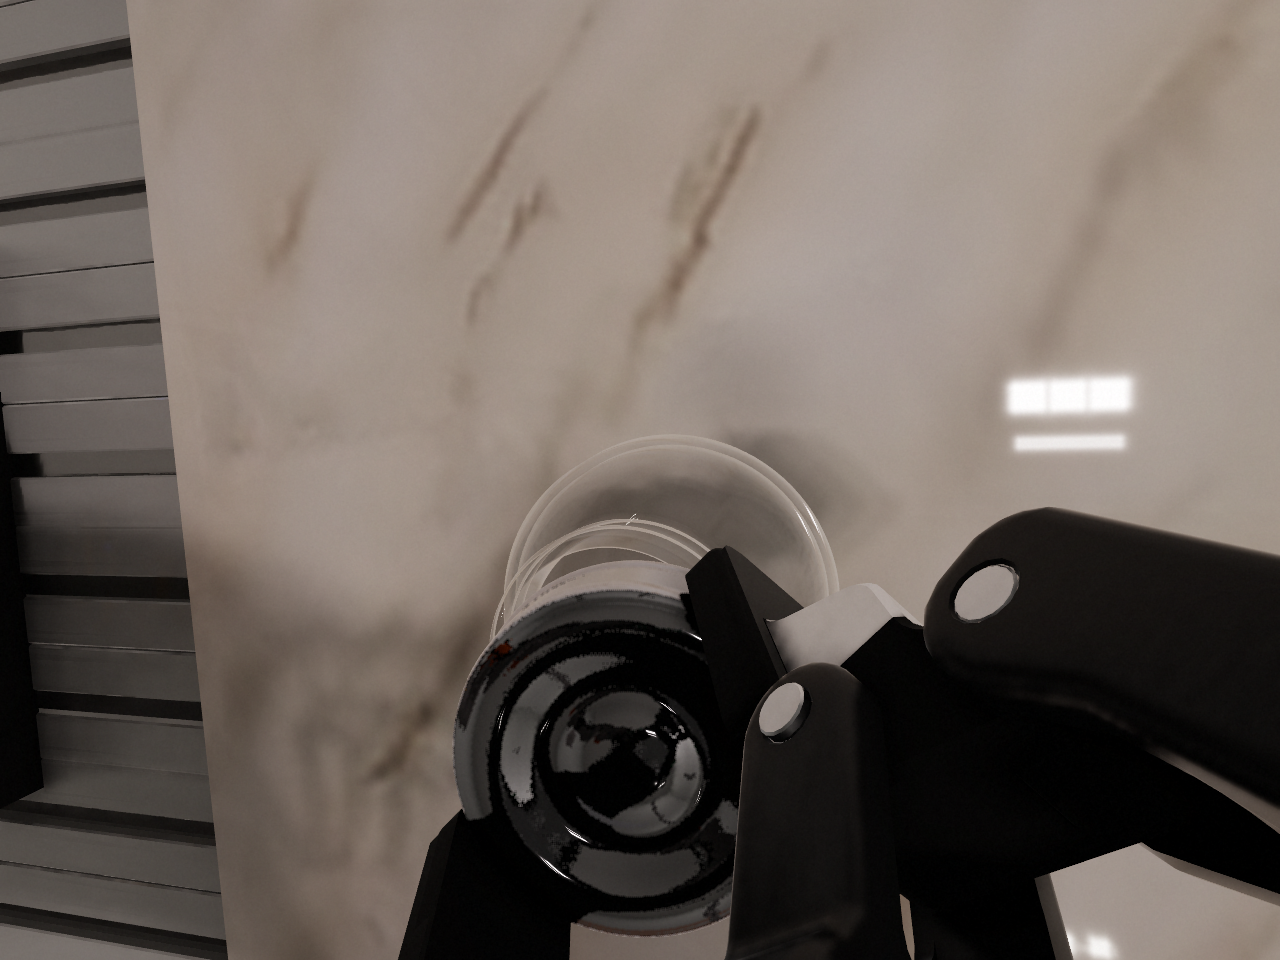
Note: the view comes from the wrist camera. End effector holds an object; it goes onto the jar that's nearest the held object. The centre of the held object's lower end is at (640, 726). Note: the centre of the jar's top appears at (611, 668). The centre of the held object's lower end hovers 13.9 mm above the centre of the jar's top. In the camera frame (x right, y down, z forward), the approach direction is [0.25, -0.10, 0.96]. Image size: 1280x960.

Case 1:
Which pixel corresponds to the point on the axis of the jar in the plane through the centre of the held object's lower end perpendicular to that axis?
(586, 699)
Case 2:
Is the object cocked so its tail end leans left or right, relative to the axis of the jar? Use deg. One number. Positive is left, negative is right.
-6
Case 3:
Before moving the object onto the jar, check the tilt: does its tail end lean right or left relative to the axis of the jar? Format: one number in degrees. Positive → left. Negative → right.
-6
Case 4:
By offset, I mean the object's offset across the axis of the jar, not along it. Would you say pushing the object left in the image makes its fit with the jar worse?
No
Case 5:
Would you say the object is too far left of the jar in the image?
No
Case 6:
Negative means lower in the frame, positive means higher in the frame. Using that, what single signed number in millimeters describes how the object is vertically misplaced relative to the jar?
-3.5 mm
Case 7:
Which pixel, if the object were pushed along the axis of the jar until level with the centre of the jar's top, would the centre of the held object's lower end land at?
(660, 693)
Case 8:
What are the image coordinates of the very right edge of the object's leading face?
(814, 737)
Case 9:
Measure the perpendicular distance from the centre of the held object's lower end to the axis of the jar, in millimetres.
9.5 mm
